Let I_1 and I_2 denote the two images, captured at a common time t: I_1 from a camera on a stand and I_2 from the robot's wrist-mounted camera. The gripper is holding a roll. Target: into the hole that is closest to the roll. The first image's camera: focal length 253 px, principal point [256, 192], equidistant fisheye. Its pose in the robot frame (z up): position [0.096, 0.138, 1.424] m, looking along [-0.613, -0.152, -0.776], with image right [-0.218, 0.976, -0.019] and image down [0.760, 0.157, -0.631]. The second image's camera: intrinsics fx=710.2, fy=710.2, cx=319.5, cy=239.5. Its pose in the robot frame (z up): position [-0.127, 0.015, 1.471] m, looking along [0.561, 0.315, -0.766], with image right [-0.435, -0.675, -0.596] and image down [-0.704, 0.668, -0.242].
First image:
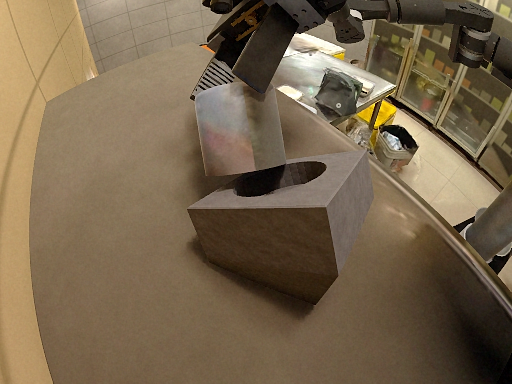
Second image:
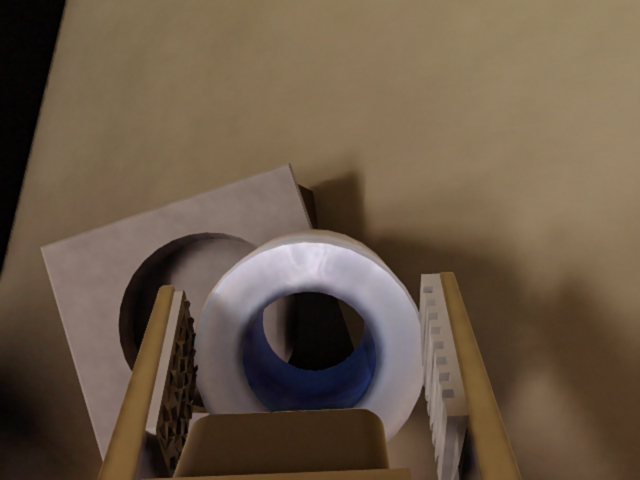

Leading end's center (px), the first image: [246, 168]
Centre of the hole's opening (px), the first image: [279, 176]
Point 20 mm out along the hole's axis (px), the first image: [269, 144]
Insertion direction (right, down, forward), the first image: [0.29, 0.92, 0.28]
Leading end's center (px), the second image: [313, 320]
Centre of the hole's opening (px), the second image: [207, 321]
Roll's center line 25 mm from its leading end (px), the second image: [311, 335]
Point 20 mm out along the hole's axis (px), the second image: [195, 320]
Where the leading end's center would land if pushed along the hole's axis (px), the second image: [314, 320]
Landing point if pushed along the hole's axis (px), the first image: [248, 175]

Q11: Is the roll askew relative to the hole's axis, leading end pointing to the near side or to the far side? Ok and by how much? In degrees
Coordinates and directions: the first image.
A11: 6.2° to the near side

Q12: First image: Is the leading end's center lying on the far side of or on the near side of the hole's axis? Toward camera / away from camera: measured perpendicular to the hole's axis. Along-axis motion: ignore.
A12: Far side

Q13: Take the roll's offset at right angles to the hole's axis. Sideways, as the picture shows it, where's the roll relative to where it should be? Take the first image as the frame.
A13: Too far left

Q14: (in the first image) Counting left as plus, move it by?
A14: -18.6 mm

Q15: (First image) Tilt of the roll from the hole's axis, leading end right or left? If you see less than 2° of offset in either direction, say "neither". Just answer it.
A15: Left

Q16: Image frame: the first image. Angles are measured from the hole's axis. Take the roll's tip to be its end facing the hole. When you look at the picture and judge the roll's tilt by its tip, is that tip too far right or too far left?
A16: The tip is too far left.
